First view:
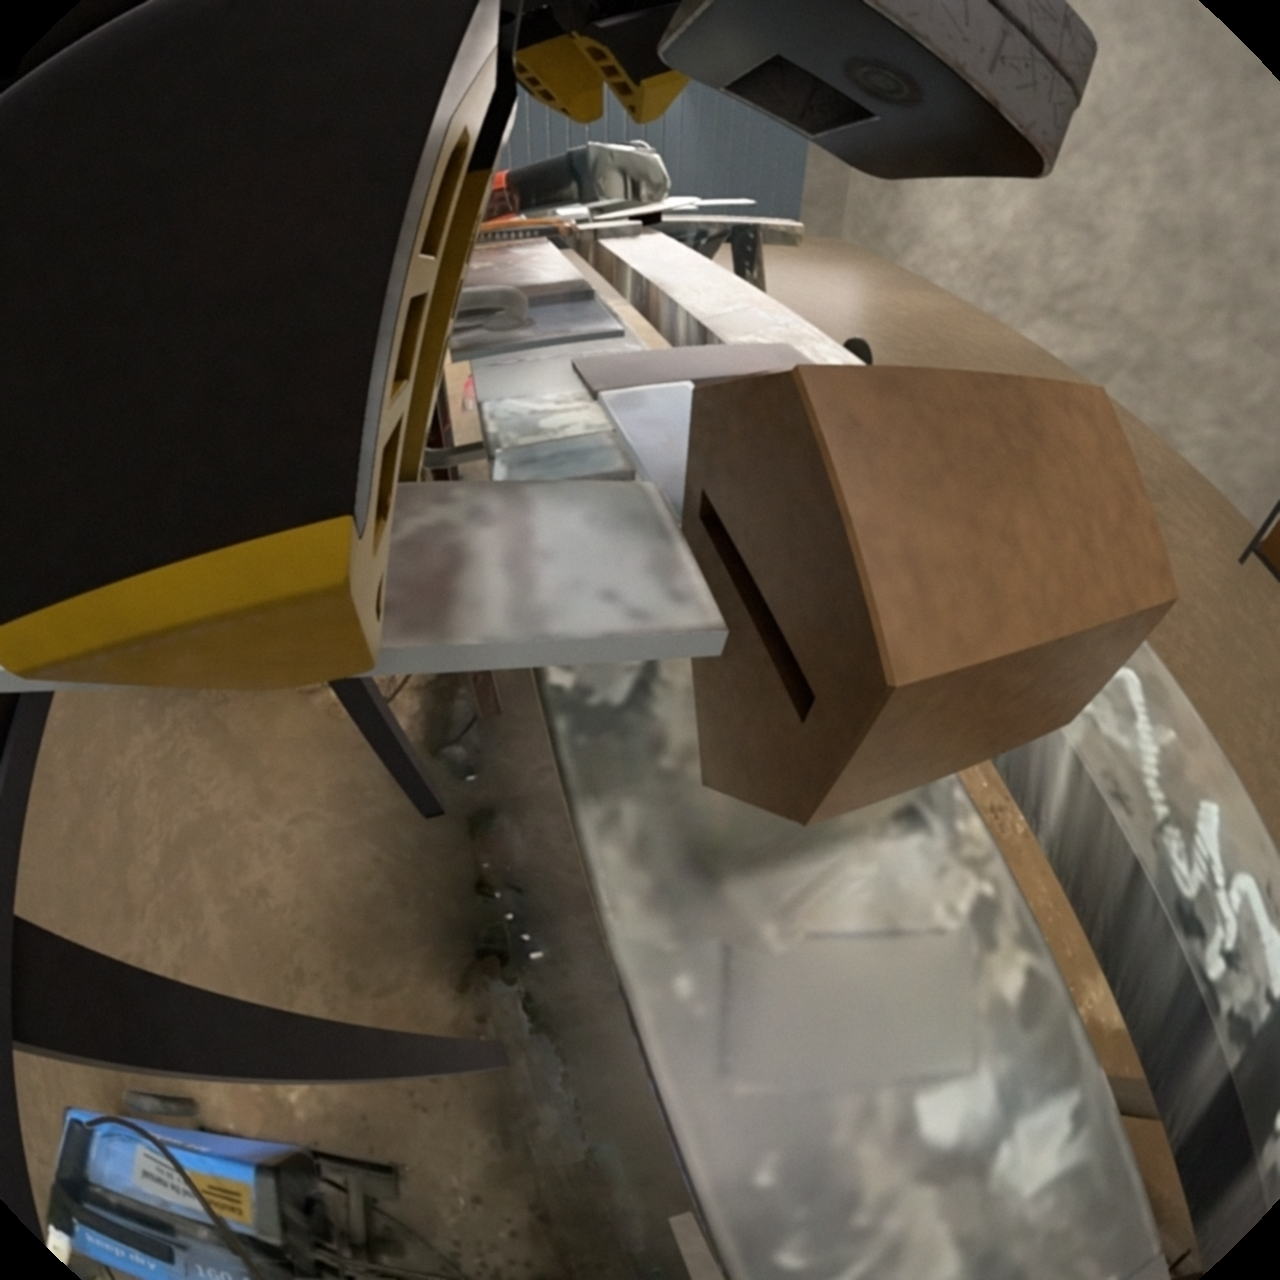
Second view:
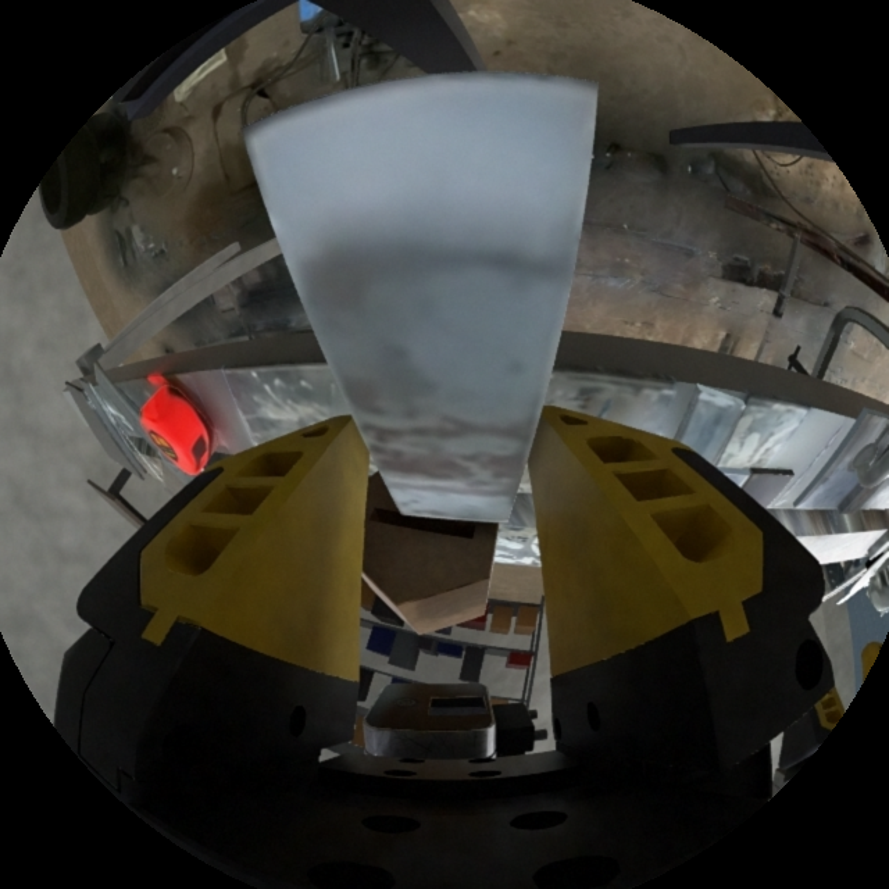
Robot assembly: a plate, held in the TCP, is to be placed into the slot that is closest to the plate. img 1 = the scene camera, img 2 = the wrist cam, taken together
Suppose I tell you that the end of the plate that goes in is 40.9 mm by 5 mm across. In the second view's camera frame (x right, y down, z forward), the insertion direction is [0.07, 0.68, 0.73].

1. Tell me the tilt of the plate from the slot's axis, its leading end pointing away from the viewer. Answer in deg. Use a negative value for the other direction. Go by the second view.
+9.6

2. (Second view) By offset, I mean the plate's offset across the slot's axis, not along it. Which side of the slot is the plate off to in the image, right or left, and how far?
Right, 13 mm

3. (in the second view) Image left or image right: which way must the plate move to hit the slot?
Image left

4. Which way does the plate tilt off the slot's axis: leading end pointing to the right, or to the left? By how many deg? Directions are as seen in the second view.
right, 1.4 deg

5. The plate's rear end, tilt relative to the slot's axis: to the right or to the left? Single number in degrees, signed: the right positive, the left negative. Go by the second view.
-1.4

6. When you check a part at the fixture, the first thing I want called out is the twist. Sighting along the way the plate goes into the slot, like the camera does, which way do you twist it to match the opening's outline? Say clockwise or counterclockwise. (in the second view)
clockwise

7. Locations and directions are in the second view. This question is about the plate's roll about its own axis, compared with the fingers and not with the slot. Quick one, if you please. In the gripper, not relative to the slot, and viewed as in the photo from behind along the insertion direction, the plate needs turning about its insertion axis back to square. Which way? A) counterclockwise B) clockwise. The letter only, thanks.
A

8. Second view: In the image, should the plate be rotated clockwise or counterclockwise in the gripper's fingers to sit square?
counterclockwise
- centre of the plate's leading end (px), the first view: (687,555)
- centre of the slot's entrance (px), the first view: (747,590)
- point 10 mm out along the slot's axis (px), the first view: (681,602)
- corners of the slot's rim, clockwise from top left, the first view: (702,486), (815,697), (802,725), (698,516)
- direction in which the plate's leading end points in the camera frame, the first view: [0.96, -0.05, 0.27]
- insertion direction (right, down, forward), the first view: [0.97, -0.18, 0.17]
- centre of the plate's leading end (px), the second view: (454,514)
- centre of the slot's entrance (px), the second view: (421,523)
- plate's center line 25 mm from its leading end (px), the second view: (451,485)
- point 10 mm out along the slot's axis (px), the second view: (417,509)
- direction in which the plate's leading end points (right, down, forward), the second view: [0.07, 0.54, 0.84]
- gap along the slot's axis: 5 mm
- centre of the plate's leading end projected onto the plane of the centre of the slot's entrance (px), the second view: (455,520)
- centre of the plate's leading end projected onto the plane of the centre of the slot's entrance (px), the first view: (715,551)

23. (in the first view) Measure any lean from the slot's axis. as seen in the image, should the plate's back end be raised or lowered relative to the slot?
it should be lowered.

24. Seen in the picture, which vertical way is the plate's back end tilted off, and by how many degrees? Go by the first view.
Up, 8.2°
